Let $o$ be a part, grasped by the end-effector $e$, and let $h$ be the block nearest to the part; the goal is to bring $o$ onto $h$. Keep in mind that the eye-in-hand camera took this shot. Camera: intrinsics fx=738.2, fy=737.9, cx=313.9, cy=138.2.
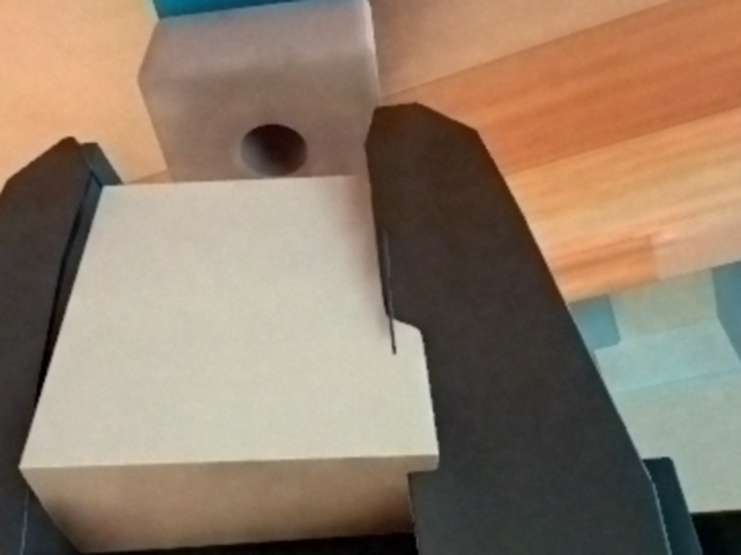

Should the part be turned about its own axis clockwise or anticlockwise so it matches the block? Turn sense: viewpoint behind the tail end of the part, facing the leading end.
Anticlockwise
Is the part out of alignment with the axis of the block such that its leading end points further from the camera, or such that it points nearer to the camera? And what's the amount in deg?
1° nearer
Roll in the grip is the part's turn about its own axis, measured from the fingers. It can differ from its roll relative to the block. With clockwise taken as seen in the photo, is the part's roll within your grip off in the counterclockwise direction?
No
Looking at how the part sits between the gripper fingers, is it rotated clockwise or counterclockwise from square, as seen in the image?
Clockwise
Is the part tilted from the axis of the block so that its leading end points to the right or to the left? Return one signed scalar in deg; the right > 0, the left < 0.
-1
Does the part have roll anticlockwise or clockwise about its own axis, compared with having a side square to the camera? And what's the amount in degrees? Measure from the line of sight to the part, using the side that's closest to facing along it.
7° anticlockwise
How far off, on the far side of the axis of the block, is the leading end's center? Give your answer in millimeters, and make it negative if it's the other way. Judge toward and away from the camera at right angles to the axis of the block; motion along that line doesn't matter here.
0
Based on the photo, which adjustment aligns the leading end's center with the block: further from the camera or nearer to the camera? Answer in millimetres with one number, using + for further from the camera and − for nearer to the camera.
0
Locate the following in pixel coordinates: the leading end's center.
[263, 272]
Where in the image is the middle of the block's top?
[272, 151]
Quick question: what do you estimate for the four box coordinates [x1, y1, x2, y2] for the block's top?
[129, 43, 394, 237]
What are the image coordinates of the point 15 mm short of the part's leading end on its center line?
[256, 394]
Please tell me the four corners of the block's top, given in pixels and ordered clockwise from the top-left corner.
[129, 73], [375, 43], [394, 217], [189, 237]
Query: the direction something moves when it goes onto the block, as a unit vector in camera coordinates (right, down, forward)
[0.01, -0.63, 0.78]
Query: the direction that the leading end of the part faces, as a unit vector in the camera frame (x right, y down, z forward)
[-0.01, -0.65, 0.76]
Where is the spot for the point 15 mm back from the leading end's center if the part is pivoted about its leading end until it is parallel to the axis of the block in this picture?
[254, 392]
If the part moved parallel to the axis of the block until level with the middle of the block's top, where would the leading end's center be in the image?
[272, 152]
